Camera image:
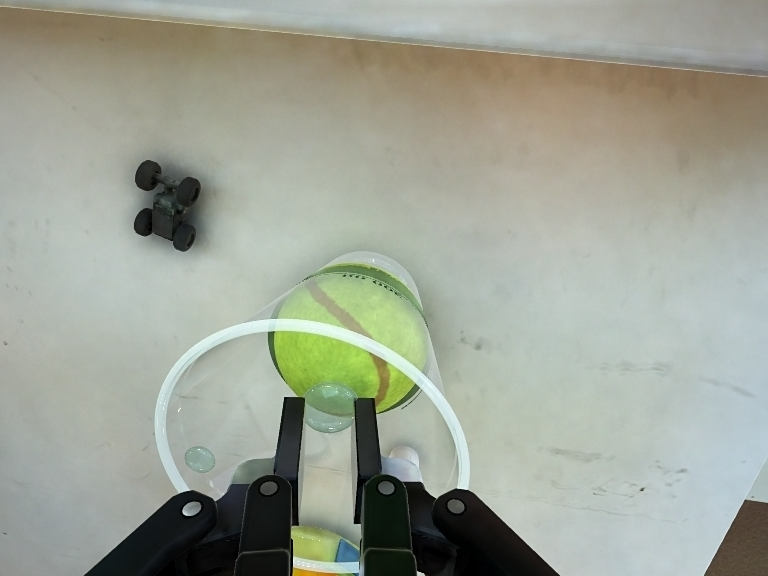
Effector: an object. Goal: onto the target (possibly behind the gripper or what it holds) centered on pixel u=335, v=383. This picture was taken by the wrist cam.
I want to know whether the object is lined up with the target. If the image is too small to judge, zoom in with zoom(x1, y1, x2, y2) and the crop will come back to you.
zoom(280, 350, 380, 450)
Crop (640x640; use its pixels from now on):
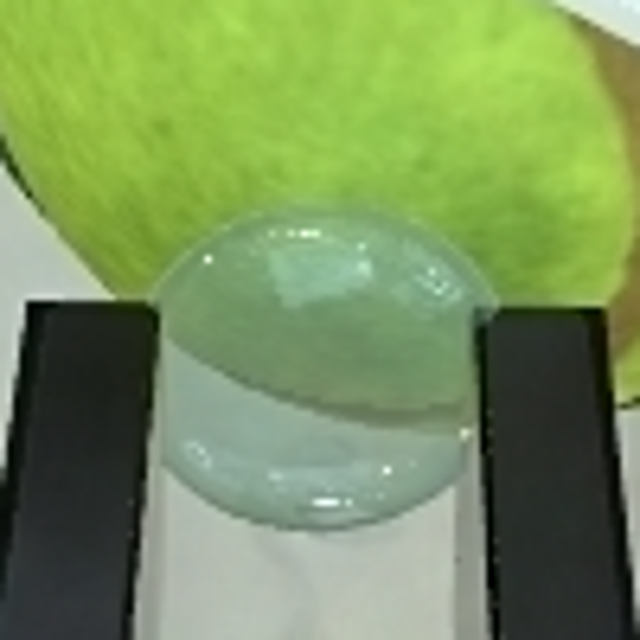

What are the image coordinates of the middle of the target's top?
[356, 217]

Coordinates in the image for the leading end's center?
[322, 334]

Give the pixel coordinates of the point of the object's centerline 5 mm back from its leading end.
[321, 392]

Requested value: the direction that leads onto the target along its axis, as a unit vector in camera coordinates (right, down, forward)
[0.13, -0.42, 0.90]

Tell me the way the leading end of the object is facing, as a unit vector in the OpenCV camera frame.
[-0.08, -0.42, 0.90]

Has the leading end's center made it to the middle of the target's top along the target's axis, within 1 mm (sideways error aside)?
No

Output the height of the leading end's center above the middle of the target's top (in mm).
8.0 mm

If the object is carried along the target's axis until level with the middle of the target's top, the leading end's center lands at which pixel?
[353, 248]

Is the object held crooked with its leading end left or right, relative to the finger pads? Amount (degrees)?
Left, 0.3 degrees

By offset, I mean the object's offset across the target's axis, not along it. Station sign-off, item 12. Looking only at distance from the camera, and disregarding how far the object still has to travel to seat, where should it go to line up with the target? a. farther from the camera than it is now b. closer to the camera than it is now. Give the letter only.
b

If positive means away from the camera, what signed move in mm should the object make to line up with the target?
-2.1 mm

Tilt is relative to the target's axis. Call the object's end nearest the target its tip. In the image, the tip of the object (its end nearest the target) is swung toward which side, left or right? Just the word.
left

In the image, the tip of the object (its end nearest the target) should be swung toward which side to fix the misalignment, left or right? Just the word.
right
